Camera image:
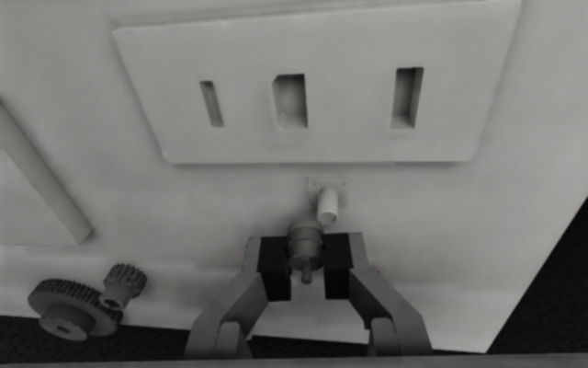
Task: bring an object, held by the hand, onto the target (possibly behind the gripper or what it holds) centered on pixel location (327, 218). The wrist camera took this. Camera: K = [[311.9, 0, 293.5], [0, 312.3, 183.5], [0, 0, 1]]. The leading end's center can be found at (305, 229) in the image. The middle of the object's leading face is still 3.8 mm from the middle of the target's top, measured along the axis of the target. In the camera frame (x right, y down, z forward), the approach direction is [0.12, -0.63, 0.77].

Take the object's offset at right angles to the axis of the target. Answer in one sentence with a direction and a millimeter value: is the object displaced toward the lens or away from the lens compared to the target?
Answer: It is displaced 3 mm away from the lens.
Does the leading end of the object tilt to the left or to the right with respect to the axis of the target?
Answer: left
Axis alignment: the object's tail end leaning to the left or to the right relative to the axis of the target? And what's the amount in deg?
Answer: right, 7°
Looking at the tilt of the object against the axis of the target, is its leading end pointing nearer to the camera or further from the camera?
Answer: nearer
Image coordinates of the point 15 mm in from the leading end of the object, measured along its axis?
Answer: (306, 263)
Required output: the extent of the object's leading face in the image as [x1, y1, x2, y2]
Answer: [287, 218, 323, 239]
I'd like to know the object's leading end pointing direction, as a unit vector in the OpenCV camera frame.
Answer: [0.01, -0.74, 0.67]
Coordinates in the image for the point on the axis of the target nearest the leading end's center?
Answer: (326, 225)
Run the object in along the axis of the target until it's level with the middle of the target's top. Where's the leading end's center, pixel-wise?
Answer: (306, 222)
